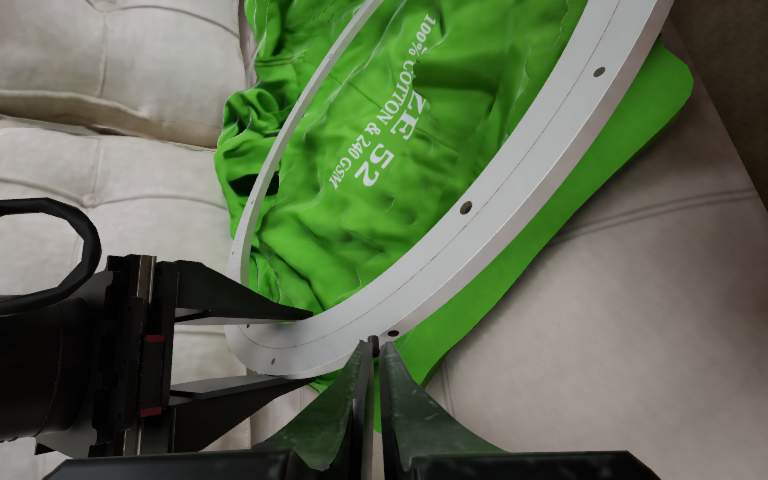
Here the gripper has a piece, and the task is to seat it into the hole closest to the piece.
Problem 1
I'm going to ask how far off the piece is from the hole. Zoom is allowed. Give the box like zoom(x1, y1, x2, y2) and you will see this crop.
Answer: zoom(330, 300, 430, 400)
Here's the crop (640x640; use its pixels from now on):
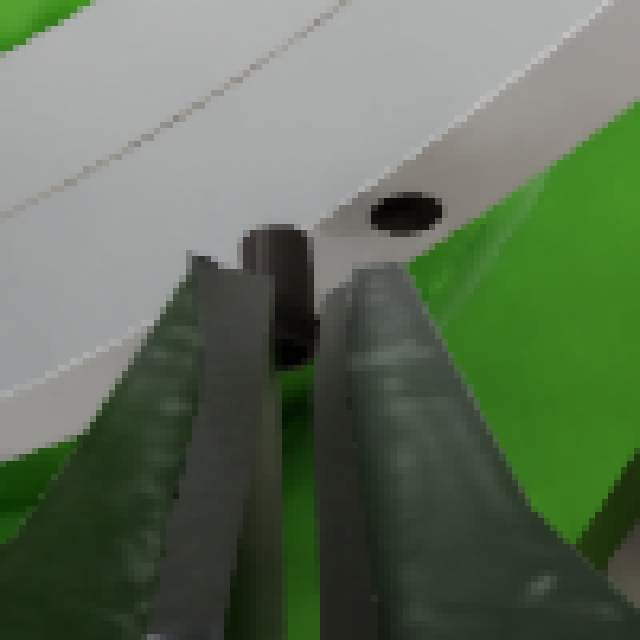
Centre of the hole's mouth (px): [406, 214]
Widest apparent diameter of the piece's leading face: 71 px
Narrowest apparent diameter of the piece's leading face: 39 px
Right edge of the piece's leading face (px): [311, 242]
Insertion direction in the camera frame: [-0.07, -0.70, 0.71]
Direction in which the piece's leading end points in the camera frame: [-0.07, -0.70, 0.71]
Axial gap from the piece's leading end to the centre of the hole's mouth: 2.9 mm
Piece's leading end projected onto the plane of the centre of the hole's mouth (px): [272, 202]
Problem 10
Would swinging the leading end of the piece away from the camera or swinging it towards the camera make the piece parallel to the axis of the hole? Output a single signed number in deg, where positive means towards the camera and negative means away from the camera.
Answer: 0
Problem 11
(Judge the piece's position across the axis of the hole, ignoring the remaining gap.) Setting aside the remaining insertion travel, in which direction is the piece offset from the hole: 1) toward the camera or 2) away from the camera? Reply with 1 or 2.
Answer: 1
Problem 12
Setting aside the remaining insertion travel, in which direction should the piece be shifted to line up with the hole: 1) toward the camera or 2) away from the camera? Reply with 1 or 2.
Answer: 2
